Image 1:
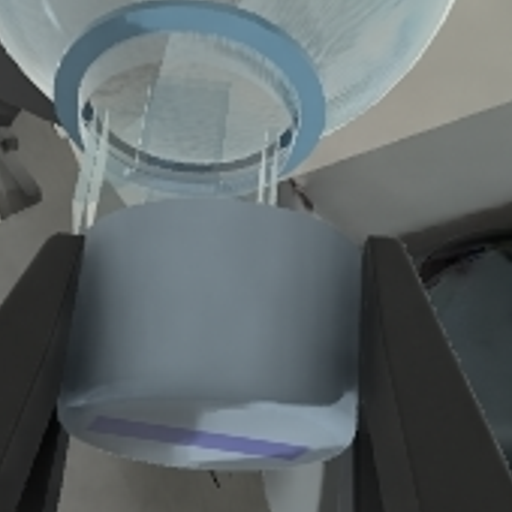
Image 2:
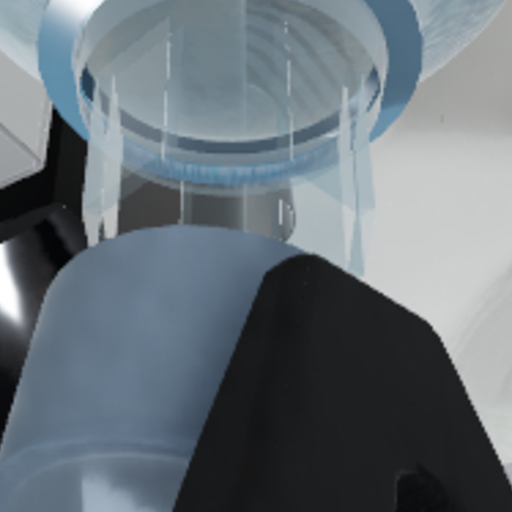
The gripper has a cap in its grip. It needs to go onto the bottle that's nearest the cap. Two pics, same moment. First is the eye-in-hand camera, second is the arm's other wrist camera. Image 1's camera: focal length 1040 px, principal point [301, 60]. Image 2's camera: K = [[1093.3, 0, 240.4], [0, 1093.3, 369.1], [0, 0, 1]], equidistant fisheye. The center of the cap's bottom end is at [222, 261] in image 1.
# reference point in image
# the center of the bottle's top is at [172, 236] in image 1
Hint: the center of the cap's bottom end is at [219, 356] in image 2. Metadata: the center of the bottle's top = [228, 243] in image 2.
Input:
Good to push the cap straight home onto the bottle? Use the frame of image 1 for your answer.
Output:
Not yet. Swing the cap's tail end 12 deg nearer to the camera, pivoting on its leading end. Move the cap 5.5 mm to the left and 4.5 mm further from the camera. Then push it straight on.
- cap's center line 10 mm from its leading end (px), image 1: [213, 359]
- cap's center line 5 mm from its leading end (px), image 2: [208, 408]
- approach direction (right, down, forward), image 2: [0.00, -0.87, 0.49]
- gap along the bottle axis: 5.7 mm
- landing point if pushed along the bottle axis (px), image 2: [220, 294]
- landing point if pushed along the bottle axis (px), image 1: [227, 216]
